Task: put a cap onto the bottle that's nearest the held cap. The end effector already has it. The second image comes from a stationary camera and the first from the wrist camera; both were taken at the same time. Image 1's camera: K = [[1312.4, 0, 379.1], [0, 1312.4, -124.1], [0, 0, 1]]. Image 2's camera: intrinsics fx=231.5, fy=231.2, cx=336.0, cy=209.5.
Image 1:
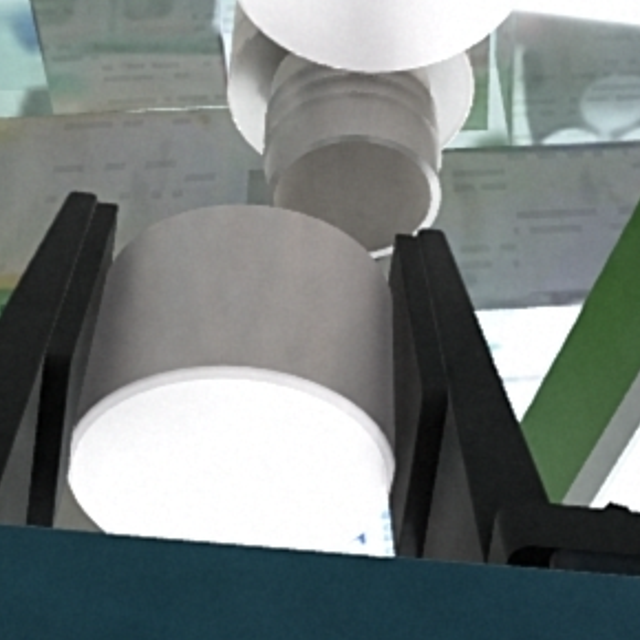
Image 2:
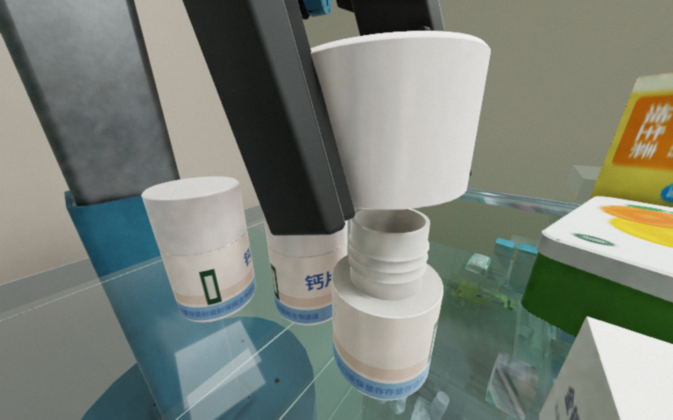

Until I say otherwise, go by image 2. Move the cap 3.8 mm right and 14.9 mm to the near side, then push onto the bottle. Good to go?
No. That move goes the wrong way. Shift the cap 3.8 mm right and 14.9 mm to the far side. Then guide it straight on.
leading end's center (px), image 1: x=248, y=307
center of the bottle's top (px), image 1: x=352, y=199
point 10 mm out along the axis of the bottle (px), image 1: x=354, y=251
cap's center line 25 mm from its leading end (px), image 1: x=231, y=469
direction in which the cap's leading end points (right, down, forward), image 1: [-0.01, -0.52, 0.85]
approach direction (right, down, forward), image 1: [-0.03, -0.53, 0.85]
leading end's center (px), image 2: x=378, y=181
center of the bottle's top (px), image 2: x=389, y=217
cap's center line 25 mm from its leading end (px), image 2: x=381, y=70
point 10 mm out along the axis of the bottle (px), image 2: x=391, y=189
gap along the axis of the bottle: 16.0 mm
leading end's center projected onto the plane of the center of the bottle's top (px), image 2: x=375, y=236
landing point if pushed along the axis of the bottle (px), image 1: x=253, y=220
